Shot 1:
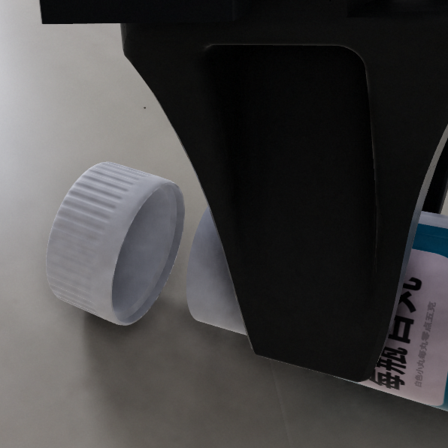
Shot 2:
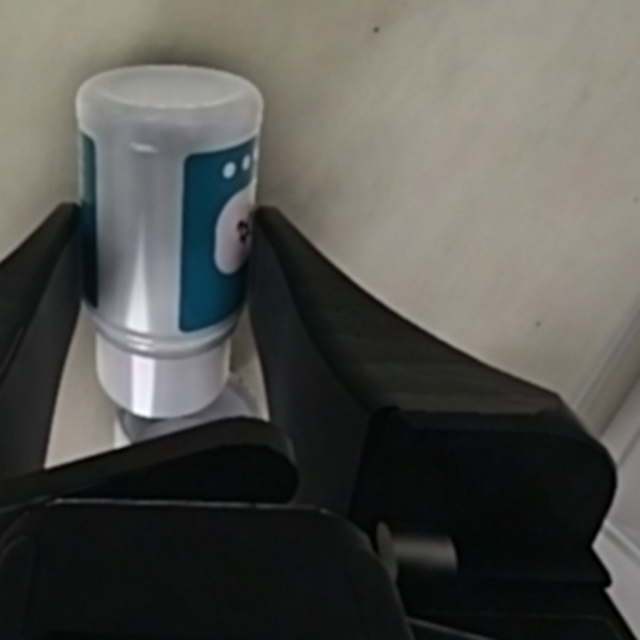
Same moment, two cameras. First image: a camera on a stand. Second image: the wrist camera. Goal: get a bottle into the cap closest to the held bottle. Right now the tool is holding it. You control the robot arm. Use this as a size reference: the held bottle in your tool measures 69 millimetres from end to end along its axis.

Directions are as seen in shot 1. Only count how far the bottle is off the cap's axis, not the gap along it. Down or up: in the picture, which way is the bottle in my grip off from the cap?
up

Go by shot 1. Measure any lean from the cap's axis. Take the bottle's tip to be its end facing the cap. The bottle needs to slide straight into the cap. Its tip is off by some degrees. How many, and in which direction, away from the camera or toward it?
3.6 degrees, away from the camera.

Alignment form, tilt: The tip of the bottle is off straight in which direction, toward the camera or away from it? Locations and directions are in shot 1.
The tip is off straight by 3.6° away from the camera.

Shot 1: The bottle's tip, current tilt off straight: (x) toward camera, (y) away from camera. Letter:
y

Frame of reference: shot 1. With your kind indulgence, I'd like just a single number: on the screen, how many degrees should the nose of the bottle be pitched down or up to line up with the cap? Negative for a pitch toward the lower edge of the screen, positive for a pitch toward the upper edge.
+5.9°

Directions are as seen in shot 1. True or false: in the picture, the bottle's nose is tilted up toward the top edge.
False

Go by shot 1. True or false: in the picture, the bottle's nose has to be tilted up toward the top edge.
True

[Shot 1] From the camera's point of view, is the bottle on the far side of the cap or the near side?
The far side

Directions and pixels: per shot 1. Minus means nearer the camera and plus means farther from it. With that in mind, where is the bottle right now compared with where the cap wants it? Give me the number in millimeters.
+4.9 mm

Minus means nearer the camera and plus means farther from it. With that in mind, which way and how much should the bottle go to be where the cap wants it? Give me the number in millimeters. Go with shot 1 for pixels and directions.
-4.9 mm
